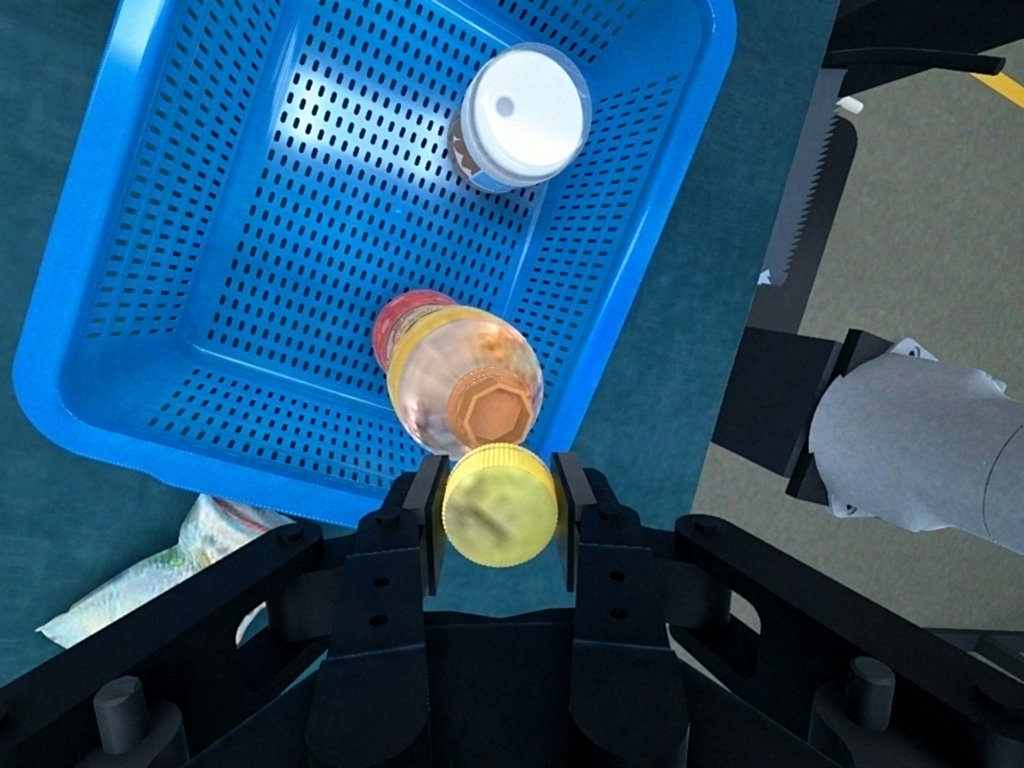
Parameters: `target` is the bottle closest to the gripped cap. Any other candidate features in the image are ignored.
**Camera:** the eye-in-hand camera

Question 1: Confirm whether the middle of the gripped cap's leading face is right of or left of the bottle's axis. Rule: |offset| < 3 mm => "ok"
left
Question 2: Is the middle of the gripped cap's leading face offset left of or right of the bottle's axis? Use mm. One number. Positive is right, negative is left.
-9.8
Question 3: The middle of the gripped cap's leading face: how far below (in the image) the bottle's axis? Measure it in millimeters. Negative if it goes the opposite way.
10.7
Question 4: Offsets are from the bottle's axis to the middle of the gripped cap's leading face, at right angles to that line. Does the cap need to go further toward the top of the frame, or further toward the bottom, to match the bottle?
Further toward the top
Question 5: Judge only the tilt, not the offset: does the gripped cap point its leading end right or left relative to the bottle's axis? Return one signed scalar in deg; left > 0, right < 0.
-15.4
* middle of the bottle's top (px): [499, 419]
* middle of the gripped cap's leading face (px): [500, 494]
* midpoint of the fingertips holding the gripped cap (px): [500, 493]
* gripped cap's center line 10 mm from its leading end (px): [500, 510]
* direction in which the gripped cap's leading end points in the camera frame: [-0.03, -0.23, 0.97]
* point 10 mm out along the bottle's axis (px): [507, 427]
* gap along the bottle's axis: 35.9 mm
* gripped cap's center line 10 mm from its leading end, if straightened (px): [511, 509]
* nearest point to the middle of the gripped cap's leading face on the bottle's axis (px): [534, 454]
